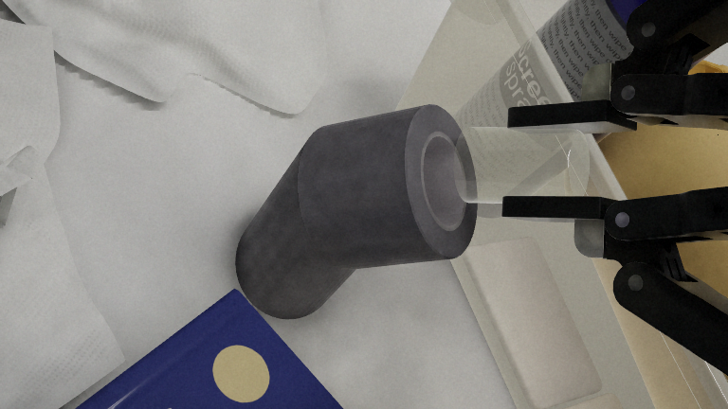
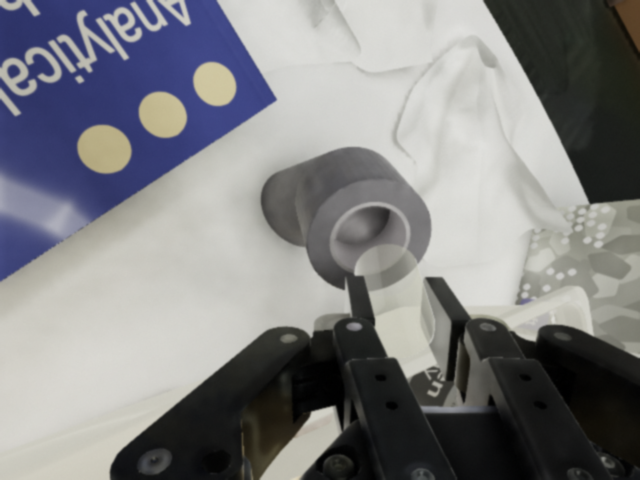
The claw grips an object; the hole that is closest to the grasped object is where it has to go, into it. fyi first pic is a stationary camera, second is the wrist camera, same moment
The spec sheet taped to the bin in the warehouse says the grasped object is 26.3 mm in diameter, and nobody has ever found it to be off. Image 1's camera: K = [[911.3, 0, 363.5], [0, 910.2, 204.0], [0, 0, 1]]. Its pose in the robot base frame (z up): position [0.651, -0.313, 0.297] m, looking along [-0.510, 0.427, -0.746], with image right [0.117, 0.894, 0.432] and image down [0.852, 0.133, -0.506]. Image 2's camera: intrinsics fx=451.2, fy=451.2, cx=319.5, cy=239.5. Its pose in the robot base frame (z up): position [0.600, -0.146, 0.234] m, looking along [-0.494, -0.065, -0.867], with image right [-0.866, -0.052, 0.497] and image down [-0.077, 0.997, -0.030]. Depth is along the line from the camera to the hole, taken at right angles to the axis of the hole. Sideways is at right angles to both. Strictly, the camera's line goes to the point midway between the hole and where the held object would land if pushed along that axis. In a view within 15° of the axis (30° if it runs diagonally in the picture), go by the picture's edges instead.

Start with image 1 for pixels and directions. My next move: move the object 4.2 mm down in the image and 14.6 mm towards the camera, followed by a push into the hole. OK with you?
Not yet. Tilt the object's rear end 9° up in the image, pivoting on its leading end. Then make that move, and slide it straight in.
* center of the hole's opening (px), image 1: (444, 181)
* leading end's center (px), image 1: (469, 164)
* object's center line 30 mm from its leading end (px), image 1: (553, 165)
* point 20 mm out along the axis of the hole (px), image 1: (499, 172)
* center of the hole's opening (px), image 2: (370, 239)
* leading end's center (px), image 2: (386, 271)
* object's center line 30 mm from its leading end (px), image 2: (396, 318)
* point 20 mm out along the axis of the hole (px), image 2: (384, 265)
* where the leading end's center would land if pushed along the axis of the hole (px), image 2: (383, 266)
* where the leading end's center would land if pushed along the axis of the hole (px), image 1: (460, 166)
